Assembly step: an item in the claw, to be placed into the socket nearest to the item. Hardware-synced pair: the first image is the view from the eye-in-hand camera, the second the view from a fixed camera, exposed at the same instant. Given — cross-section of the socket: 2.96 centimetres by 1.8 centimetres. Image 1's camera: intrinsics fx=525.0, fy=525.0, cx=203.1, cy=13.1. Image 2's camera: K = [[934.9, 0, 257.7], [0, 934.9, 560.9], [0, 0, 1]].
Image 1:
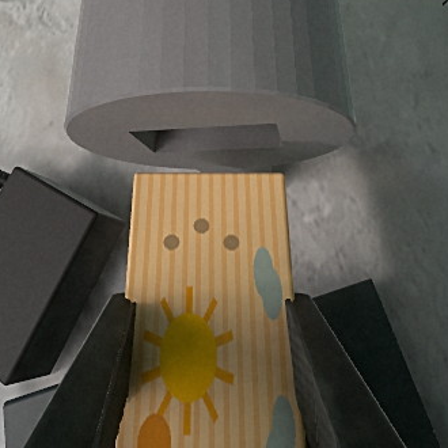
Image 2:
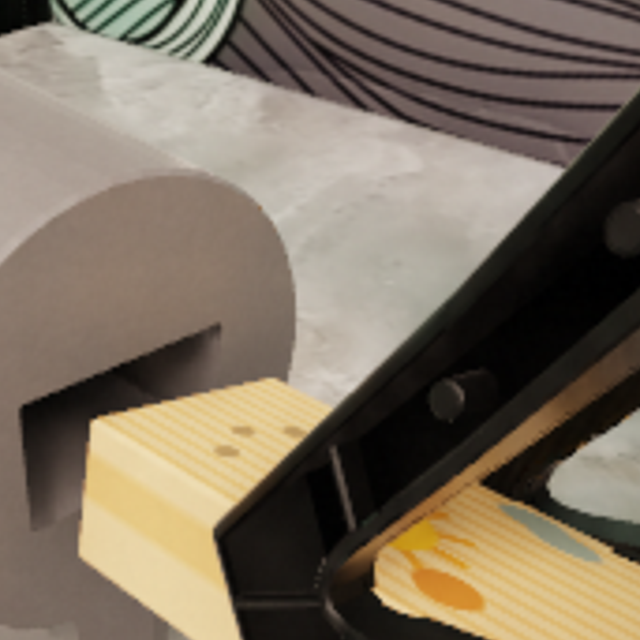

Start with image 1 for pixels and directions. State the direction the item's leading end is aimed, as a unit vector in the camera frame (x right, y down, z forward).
[0.01, -0.84, 0.54]

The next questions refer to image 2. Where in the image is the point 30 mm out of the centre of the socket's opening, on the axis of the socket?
(313, 558)

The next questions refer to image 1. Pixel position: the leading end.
(209, 183)

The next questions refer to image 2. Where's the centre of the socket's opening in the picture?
(128, 426)

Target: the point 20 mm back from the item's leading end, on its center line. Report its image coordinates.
(309, 540)

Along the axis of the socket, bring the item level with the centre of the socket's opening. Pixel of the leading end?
(128, 425)

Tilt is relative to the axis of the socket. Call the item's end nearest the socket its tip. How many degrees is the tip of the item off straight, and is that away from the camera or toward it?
2°, away from the camera

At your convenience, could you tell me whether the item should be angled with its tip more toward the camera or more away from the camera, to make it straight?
Toward

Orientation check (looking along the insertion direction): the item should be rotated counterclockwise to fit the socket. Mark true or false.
True

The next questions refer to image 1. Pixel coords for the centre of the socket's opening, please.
(209, 139)

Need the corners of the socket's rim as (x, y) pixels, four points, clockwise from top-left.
(127, 131), (276, 123), (284, 146), (154, 153)

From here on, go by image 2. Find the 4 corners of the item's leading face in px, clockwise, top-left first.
(88, 416), (273, 375), (248, 496), (75, 557)

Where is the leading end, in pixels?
(179, 461)

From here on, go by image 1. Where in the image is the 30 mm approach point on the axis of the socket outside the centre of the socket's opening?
(209, 302)

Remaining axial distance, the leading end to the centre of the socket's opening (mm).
9 mm

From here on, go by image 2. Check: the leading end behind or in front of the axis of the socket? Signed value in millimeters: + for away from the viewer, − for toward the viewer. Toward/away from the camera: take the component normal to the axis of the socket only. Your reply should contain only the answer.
0

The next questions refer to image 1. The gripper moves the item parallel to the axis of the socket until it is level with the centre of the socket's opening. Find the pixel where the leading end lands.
(209, 139)

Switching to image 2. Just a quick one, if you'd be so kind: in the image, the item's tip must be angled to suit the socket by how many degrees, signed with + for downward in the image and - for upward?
-4°

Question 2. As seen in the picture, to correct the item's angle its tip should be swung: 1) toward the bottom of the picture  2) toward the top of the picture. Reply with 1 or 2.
2

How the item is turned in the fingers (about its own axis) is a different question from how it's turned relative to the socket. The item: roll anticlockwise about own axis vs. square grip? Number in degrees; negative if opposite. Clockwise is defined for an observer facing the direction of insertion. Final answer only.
1
